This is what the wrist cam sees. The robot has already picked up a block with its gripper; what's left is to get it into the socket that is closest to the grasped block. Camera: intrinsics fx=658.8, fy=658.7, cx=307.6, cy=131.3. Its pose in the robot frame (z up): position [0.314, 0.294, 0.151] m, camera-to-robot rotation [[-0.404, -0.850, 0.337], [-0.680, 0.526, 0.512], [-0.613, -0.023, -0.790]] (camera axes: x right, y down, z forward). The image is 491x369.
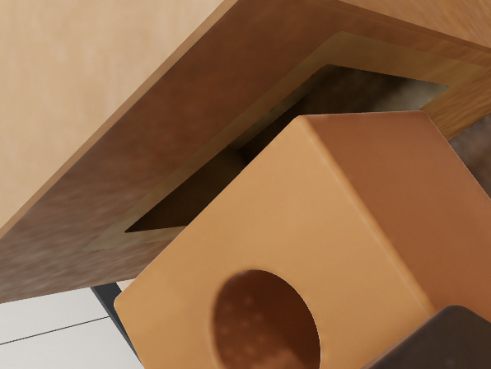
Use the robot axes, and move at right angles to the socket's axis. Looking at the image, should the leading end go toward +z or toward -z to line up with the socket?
-z
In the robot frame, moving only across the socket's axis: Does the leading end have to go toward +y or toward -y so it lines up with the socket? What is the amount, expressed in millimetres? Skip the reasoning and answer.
3.1 mm -y
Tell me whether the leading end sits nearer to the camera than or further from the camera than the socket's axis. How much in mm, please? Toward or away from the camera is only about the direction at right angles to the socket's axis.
3.5 mm nearer
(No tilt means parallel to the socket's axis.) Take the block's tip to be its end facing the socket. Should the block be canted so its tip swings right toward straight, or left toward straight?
Right
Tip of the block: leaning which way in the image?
Left
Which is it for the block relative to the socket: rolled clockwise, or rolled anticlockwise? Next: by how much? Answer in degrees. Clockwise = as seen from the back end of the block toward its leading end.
0°
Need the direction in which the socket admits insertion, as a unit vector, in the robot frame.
[1.00, 0.00, 0.00]
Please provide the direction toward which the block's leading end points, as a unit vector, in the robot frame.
[0.99, 0.11, 0.08]
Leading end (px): x=271, y=201
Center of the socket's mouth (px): x=290, y=158
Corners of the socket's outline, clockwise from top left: x=122, y=233, x=325, y=63, x=452, y=85, x=268, y=216
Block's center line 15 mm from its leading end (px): x=315, y=272
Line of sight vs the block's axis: 74°
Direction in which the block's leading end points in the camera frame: [-0.53, -0.79, 0.32]
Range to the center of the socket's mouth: 12.5 cm
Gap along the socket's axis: 7.2 mm
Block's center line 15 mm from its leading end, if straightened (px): x=304, y=278
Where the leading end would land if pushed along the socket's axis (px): x=256, y=167
